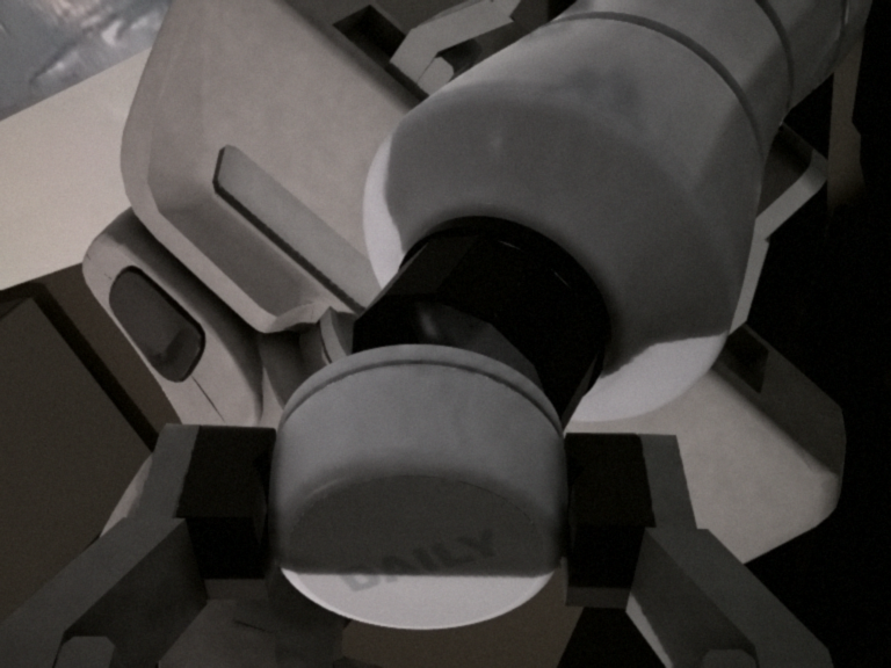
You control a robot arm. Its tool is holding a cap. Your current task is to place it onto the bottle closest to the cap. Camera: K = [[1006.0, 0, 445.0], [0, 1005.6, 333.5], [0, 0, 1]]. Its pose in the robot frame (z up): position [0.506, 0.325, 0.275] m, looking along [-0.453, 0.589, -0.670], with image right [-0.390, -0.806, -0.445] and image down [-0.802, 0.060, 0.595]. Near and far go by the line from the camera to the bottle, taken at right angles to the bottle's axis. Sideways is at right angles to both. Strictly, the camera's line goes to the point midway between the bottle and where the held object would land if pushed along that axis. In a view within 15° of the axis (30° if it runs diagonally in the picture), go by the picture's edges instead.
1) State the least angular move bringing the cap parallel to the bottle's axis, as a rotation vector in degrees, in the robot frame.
[-23, 12, 0]

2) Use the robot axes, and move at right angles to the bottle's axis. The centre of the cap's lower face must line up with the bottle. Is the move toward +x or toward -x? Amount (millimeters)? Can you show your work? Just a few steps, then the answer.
Move to the right ≈ -1.1 mm, along [-0.76, -0.65, 0.00]
Move away from the viewer ≈ -2.2 mm, along [-0.65, 0.76, 0.00]
x: -1.1 × -0.76 + -2.2 × -0.65 = 2.3 mm
=> +x, 2.3 mm

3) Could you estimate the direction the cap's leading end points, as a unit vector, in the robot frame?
[0.20, 0.38, -0.90]

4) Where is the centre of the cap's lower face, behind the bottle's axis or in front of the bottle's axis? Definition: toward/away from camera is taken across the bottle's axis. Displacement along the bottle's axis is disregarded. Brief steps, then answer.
Leading end at x=420, y=445, bottle at x=451, y=388
Gap along the axis ≈ 10.0 mm
Pushed straight on, it lands at x=451, y=400
Its miss has a component of 9.3 px away from the viewer
Scale that way ≈ 4.32 px/mm
Offset = 9.3 / 4.32 = 2.2 mm
=> behind

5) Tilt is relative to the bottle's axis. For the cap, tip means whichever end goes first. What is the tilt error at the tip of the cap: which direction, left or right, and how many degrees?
Left, 24°

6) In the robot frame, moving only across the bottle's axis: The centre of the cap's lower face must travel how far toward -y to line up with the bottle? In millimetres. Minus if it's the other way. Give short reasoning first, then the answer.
Move to the right ≈ -1.1 mm, along [-0.76, -0.65, 0.00]
Move away from the viewer ≈ -2.2 mm, along [-0.65, 0.76, 0.00]
y: -1.1 × -0.65 + -2.2 × 0.76 = -1.0 mm
=> +1.0

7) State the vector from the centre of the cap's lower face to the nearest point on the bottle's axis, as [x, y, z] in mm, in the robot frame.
[2.2, -0.9, 0.0]

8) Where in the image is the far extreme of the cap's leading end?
x=375, y=525

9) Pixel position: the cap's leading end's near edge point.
x=475, y=349

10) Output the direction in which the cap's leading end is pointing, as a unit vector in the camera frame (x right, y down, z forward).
[0.01, -0.68, 0.74]

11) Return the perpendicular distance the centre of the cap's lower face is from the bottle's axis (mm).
2.4 mm
